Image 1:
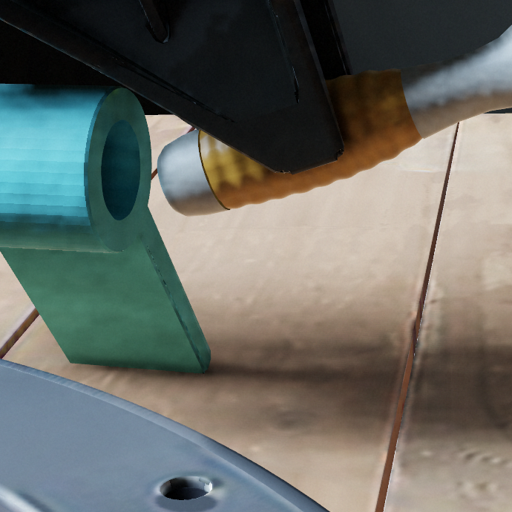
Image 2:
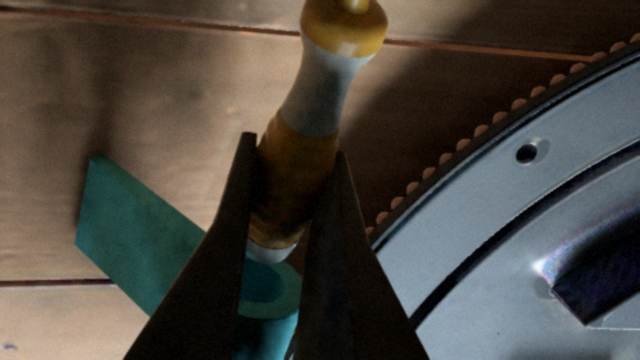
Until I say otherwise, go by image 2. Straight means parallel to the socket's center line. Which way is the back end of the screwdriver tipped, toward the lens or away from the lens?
Toward the lens

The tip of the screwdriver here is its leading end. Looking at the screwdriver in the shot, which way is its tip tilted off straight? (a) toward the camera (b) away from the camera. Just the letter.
b

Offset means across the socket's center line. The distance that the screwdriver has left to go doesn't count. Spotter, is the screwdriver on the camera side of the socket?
No

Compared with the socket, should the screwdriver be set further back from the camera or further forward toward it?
Further forward

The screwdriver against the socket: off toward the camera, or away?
away
